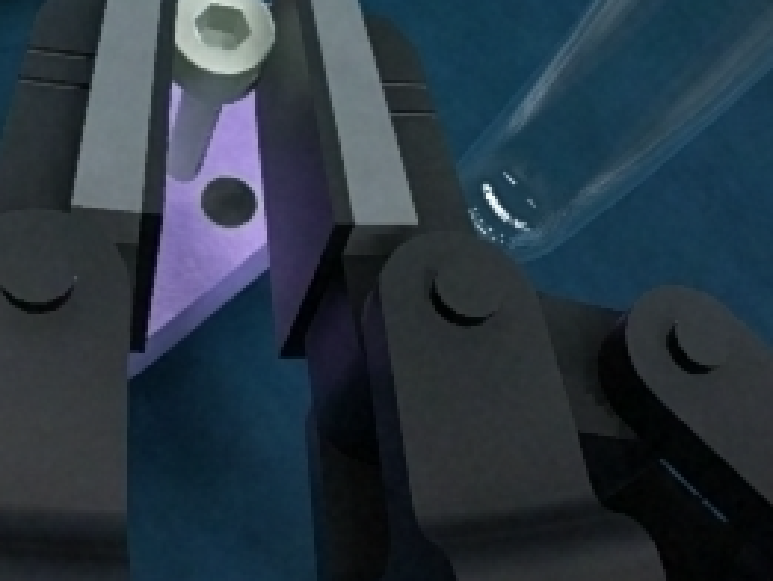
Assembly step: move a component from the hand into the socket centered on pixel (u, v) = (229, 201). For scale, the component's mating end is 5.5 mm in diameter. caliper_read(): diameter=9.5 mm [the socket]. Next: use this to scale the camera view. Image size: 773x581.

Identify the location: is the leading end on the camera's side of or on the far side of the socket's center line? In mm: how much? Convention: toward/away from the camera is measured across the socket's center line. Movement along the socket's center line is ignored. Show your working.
Leading end at (182, 166), socket at (229, 201)
Gap along the axis ≈ 14.0 mm
Pushed straight in, it lands at (174, 201)
Its miss has a component of 16.6 px towards the camera
Scale that way ≈ 5.34 px/mm
Offset = 16.6 / 5.34 = 3.1 mm
Final answer: Camera's side, 3.1 mm

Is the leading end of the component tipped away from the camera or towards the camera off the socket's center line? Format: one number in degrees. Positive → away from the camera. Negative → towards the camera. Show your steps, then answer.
If it were straight, the component would be seen about 26° from end-on
It's seen about 22° from end-on
Its rear end leans 26 - 22 = 4° towards the camera, so its leading end points away from the camera
Final answer: 4
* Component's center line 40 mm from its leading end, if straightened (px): (222, 13)
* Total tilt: 4°
